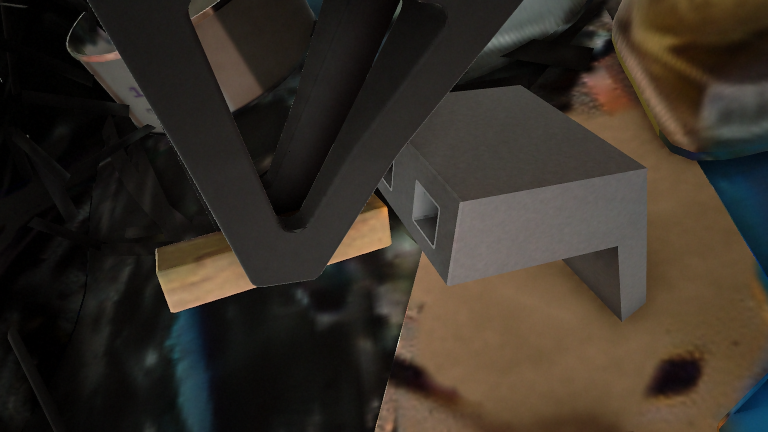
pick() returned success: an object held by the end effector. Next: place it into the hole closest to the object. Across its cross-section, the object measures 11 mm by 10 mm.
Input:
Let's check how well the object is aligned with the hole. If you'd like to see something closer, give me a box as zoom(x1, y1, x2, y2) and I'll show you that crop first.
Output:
zoom(320, 120, 470, 270)
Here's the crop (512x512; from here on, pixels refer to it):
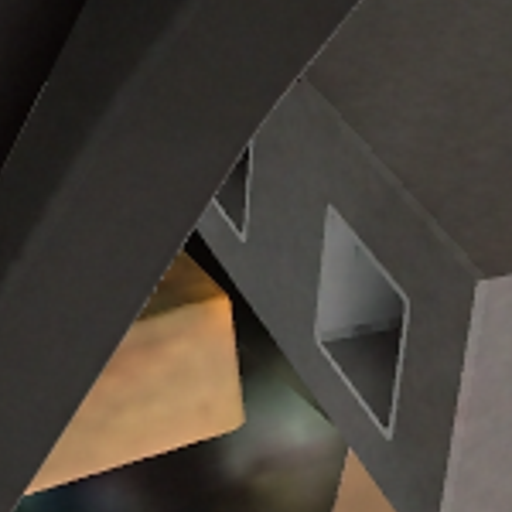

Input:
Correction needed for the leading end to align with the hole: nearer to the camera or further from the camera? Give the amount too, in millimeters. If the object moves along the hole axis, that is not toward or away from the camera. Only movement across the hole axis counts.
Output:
Further, 0.9 mm

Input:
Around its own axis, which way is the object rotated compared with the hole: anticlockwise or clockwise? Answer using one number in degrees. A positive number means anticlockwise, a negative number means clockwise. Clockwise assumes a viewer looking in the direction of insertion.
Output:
10
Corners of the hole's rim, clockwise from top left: [330, 211], [405, 302], [388, 433], [317, 338]

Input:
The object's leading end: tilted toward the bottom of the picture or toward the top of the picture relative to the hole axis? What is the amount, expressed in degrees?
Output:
Up, 6 degrees
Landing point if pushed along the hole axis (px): [360, 302]
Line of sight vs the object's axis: 74 degrees

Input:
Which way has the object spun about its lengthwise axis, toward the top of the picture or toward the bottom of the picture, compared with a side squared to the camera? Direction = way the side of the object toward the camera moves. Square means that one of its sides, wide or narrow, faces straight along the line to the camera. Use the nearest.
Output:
Down

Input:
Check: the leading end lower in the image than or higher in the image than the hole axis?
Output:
Higher

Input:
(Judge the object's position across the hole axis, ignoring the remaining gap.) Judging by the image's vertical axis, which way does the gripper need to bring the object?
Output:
Down

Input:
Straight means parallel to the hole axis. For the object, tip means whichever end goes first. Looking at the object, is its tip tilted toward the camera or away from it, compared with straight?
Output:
toward

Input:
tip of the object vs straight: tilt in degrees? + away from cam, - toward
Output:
-3°
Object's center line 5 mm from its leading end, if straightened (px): [138, 342]
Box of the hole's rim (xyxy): [317, 211, 405, 433]
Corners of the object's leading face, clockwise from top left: [170, 233], [232, 295], [249, 429], [188, 360]
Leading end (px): [209, 329]
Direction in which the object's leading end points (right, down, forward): [0.92, -0.27, 0.28]
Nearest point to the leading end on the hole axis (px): [208, 349]
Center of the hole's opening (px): [359, 321]
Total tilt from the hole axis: 6 degrees
